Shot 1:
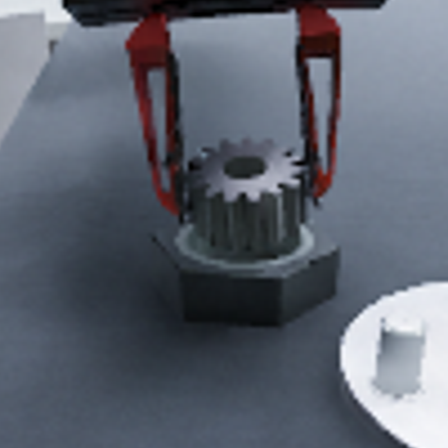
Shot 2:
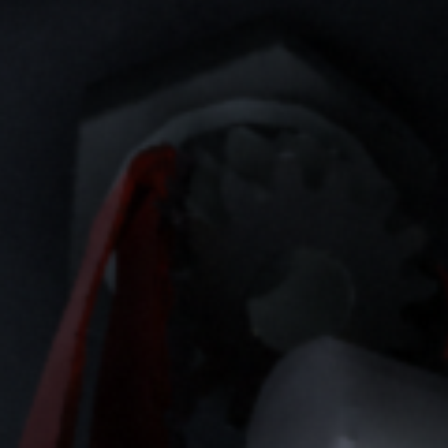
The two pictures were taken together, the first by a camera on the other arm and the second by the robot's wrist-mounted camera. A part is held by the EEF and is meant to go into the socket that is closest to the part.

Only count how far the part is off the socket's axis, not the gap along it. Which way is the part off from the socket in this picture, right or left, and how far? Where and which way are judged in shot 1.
Right, 1.8 mm
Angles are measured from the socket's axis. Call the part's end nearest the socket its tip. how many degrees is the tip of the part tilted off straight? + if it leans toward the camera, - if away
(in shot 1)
-14°
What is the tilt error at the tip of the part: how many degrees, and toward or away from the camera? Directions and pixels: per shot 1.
14° away from the camera
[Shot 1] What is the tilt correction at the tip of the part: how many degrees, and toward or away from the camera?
14° toward the camera
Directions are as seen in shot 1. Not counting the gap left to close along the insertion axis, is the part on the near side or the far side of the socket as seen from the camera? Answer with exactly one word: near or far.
near
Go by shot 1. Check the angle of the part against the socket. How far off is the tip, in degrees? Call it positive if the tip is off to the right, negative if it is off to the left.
+4°
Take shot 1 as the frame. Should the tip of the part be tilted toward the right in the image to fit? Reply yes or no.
no
